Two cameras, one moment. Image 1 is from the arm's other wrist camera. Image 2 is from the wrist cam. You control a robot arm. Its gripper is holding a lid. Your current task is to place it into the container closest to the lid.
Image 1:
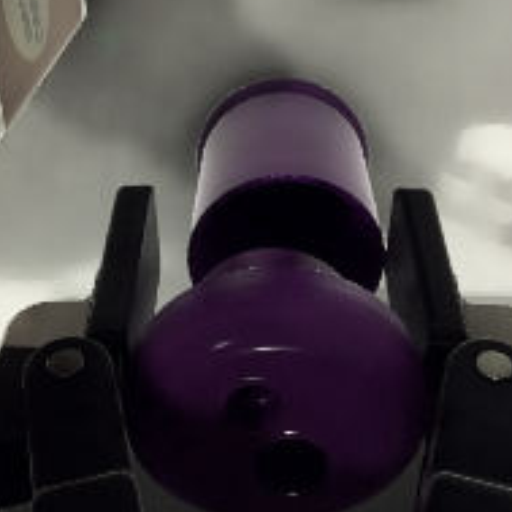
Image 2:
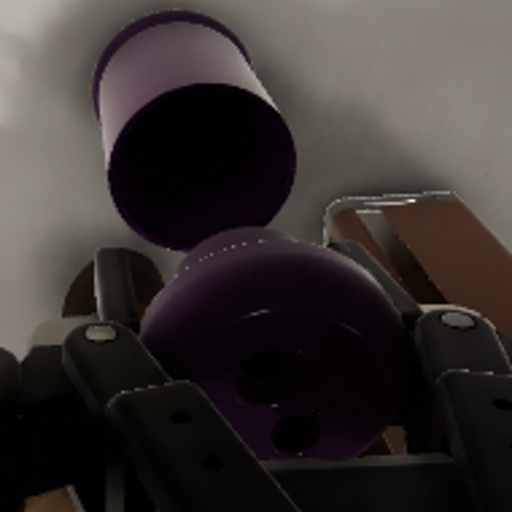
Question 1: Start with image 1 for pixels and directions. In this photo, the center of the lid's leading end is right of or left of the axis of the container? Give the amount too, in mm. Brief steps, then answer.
Leading end at (271, 318), container at (285, 263)
Gap along the axis ≈ 32.7 mm
Pushed straight in, it lands at (271, 225)
Its miss has a component of 14.0 px left
Scale that way ≈ 4.71 px/mm
Offset = 14.0 / 4.71 = 3.0 mm
Final answer: left, 3.0 mm
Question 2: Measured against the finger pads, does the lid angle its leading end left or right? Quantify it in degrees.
0°
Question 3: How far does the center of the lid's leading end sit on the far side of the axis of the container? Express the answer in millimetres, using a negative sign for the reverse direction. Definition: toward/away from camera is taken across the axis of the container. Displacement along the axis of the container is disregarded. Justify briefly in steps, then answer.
Image 1: leading end at (271, 318), container at (285, 263)
Image 2: leading end at (244, 292), container at (202, 172)
Let g be the gap along the axis, d the offset away from image 1's camera, and s the offset to the right in image 1
s ≈ -3.0 mm
In image 1 it looks 9.6 mm out along the axis: 0.54 g + 0.84 d + 0.01 s = 9.6
In image 2 it looks 24.4 mm out along the axis: 0.48 g - 0.83 d - 0.28 s = 24.4
Solving: g = 32.6 mm, d = -9.5 mm
Final answer: -9.5
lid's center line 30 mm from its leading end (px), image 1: (276, 443)
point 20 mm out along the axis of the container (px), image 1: (287, 318)
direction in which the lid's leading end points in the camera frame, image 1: [0.00, -0.53, 0.85]
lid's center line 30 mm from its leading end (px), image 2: (280, 402)
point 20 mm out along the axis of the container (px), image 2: (218, 216)
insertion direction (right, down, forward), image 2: [-0.07, -0.41, 0.91]
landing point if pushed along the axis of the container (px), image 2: (215, 208)
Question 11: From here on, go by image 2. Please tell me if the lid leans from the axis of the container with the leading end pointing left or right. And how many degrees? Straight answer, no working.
right, 1°
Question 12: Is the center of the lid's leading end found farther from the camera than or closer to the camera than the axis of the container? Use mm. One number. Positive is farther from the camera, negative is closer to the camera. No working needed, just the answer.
10.0
